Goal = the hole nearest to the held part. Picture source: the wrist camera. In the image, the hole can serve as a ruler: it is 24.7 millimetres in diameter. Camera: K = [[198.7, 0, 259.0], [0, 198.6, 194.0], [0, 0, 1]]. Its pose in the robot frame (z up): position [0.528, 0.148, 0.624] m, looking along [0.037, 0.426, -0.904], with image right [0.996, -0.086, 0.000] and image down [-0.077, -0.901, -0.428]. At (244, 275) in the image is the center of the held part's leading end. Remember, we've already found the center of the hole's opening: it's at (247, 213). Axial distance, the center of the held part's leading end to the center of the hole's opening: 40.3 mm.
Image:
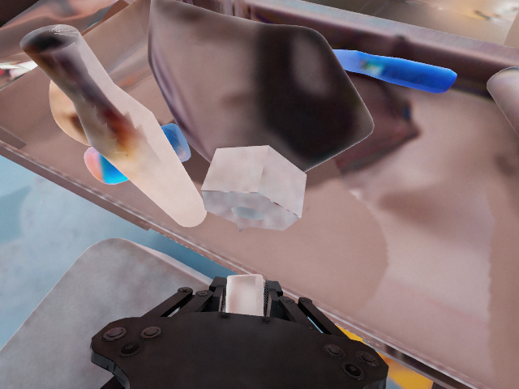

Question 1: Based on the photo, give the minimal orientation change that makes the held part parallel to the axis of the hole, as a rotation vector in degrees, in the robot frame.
[-6, 2, -14]

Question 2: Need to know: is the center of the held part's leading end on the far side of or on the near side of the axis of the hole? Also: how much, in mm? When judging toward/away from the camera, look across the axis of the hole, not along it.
Hard to tell from this view: somewhere between 1 mm to the far side and 11 mm to the far side. I'd look again from closer, or from another side.

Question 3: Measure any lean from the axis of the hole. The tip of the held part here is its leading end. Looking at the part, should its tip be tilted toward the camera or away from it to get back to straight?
away
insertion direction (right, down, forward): [0.21, -0.88, 0.42]

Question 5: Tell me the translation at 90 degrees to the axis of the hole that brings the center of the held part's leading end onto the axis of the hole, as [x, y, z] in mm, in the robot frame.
[-6.8, 2.1, 6.6]
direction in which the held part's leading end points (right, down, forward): [-0.03, -0.94, 0.33]

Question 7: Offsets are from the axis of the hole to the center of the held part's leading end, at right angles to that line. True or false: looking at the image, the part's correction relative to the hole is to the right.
False

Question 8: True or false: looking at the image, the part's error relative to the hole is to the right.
True
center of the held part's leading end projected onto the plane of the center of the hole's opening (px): (257, 218)
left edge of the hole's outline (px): (231, 209)
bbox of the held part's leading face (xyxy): [226, 274, 262, 276]

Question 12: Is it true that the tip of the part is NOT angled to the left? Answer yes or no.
no
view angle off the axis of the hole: 71 deg
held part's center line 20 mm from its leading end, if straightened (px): (237, 309)

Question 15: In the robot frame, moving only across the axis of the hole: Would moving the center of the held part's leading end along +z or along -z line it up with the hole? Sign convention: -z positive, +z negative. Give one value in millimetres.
-7
